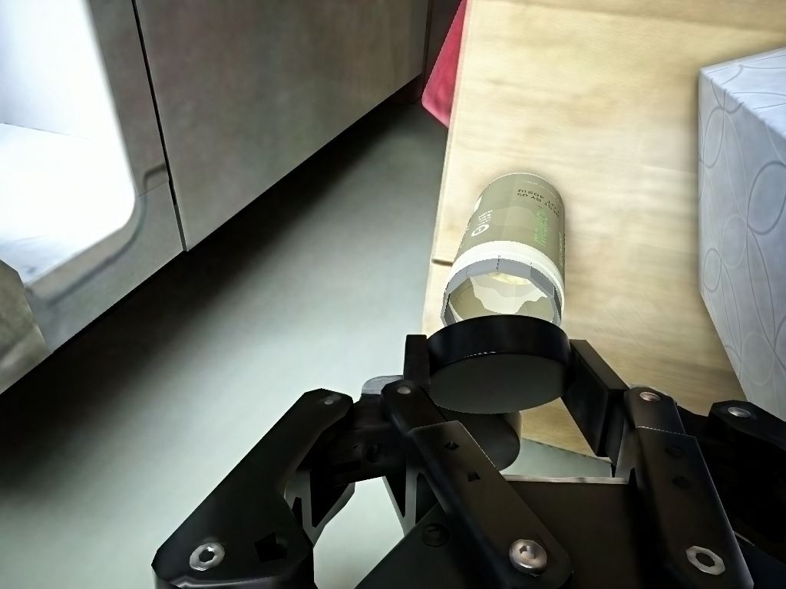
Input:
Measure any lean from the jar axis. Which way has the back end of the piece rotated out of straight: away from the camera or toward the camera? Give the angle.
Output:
Away from the camera, 21°
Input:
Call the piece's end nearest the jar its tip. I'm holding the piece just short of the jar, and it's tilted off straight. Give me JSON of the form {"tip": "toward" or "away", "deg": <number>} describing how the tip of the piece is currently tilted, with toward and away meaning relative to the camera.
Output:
{"tip": "toward", "deg": 21}
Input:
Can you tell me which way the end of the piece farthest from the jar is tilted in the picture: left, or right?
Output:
Right
